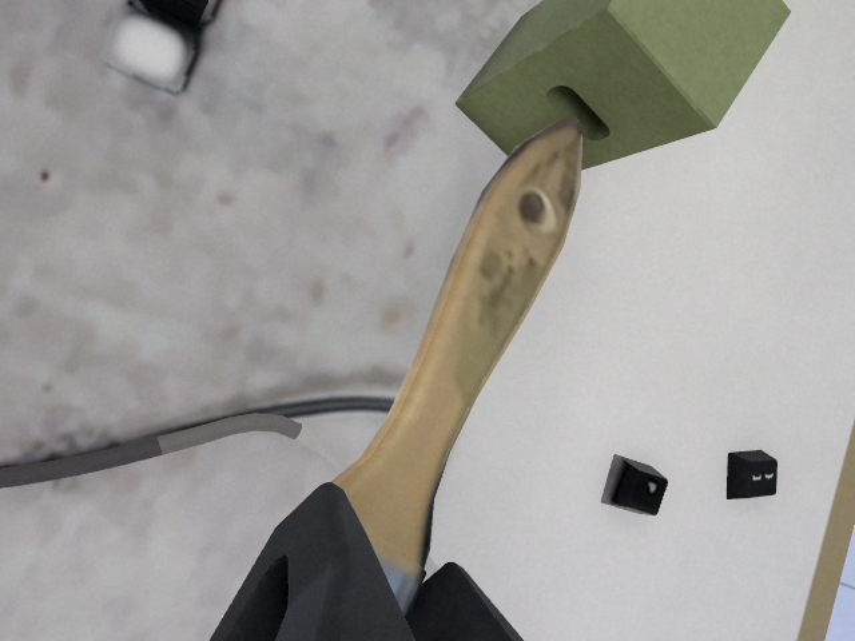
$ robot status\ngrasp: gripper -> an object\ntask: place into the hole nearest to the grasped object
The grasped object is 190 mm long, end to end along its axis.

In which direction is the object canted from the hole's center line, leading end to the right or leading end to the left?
left
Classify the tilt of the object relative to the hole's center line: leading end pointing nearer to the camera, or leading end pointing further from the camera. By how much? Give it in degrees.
further, 15°
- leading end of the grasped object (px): (571,121)
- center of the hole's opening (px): (577,113)
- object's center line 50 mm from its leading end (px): (500,272)
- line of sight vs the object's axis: 44°
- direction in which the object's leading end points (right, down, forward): [0.40, -0.78, 0.47]
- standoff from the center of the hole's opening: 3.1 mm
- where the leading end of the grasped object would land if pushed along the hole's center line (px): (577,112)
